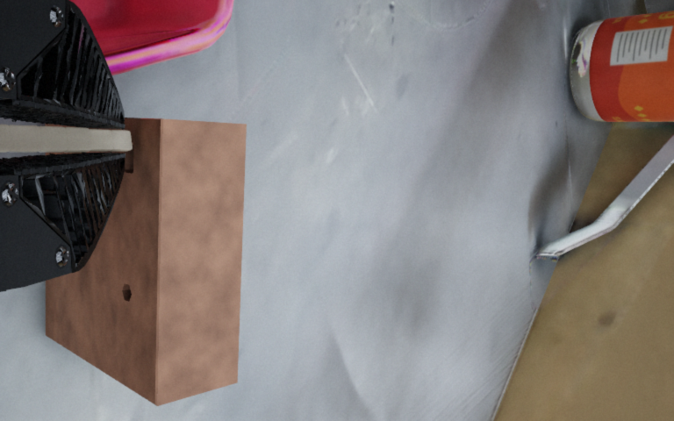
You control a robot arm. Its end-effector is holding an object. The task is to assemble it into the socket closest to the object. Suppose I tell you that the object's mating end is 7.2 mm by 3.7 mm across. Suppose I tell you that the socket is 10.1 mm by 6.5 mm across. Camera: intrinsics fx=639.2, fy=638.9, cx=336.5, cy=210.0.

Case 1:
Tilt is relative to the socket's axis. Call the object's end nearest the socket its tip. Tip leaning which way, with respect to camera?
Away from the camera.
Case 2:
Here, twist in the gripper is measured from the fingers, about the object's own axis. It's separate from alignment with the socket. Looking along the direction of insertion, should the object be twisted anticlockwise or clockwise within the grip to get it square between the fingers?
clockwise
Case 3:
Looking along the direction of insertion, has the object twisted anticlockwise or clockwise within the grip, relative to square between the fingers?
anticlockwise
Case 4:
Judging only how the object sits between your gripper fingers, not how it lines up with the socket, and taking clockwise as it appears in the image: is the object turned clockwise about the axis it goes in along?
No
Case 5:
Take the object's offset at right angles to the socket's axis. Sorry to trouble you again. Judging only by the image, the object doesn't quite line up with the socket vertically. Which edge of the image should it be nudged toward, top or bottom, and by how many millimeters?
Bottom, 5.3 mm
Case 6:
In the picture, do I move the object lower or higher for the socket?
Move it lower in the picture.
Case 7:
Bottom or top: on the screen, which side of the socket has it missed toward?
top
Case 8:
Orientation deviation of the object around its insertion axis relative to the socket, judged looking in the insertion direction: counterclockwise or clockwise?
counterclockwise
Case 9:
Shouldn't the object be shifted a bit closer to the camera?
No
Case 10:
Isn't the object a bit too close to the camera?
Yes
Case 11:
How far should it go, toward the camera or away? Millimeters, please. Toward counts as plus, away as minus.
-2.8 mm
